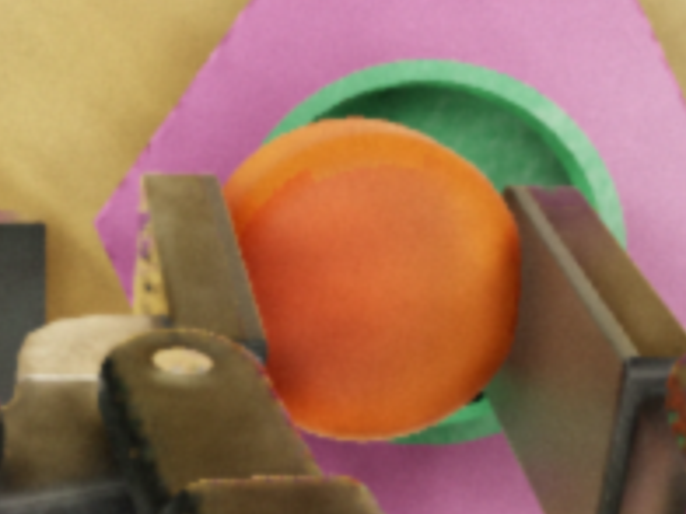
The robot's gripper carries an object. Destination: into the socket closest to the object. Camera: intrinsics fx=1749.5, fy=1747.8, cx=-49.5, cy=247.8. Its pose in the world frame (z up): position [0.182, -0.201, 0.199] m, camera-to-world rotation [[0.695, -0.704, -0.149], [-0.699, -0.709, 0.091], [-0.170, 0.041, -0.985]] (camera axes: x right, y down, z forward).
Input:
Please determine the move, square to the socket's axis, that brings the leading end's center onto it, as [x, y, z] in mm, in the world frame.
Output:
[6.5, -5.2, 0.0]
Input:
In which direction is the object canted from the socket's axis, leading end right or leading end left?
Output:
Left
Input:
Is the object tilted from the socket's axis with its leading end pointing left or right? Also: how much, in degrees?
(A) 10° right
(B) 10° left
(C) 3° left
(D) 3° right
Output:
B
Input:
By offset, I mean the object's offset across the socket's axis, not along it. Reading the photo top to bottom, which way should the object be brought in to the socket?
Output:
Toward the top
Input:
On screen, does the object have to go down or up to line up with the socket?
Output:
Up
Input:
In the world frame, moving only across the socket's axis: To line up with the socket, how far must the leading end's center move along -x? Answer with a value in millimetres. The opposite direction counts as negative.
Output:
-6.5
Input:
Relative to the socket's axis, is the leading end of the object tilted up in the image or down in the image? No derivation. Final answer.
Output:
Up
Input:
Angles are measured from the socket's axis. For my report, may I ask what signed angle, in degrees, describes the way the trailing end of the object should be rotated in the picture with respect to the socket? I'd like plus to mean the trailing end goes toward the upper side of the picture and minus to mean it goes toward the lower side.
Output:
+10°
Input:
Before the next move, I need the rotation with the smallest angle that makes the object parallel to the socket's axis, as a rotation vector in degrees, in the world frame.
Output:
[-14, 0, 0]
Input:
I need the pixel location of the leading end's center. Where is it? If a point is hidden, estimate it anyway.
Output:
(344, 265)
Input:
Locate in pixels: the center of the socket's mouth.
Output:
(423, 253)
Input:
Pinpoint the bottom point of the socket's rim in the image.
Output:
(421, 425)
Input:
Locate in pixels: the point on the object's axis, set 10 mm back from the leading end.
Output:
(368, 289)
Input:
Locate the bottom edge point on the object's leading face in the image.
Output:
(337, 409)
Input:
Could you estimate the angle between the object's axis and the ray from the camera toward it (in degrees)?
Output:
18
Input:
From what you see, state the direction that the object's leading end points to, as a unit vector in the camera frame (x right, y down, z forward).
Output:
[0.00, -0.22, 0.98]
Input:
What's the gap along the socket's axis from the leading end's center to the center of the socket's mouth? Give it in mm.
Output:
Unclear from nearly end-on: about 0 to 17 mm. A side view would settle it.
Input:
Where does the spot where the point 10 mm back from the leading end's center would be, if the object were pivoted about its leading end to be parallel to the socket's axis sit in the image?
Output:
(350, 270)
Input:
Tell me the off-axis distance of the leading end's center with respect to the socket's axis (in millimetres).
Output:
8.3
